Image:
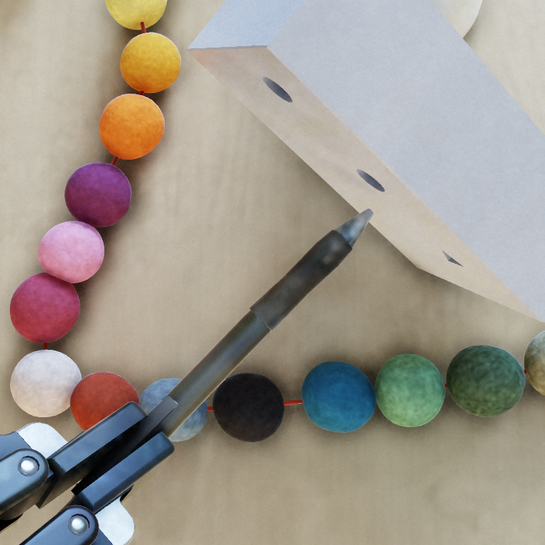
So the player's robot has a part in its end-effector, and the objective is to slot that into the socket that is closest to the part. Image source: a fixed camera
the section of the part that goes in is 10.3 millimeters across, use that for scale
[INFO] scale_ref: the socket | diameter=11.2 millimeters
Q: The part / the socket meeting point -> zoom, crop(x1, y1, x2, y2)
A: crop(260, 160, 450, 350)
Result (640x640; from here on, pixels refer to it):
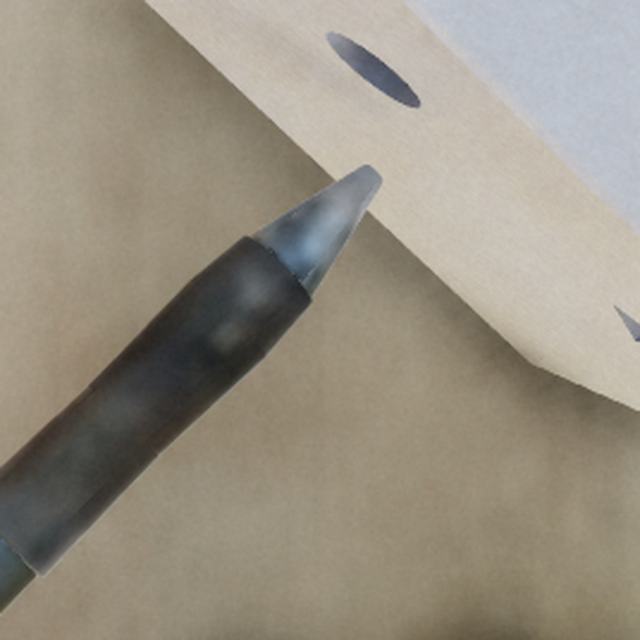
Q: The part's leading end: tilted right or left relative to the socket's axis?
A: right
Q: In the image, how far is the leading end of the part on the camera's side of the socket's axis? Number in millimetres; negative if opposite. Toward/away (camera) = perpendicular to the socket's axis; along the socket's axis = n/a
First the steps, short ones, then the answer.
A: Leading end at (375, 171), socket at (373, 70)
Gap along the axis ≈ 5.9 mm
Pushed straight in, it lands at (413, 123)
Its miss has a component of 17.5 px farther from the camera
Scale that way ≈ 2.18 px/mm
Offset = 17.5 / 2.18 = 8.0 mm
=> -8.0
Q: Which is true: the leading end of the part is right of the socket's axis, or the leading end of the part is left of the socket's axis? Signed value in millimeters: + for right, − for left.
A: 6.1
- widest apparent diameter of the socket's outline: 120 px
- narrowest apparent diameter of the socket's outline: 25 px
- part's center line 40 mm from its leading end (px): (80, 468)
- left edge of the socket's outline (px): (325, 32)
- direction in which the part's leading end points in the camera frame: [0.70, -0.71, 0.03]
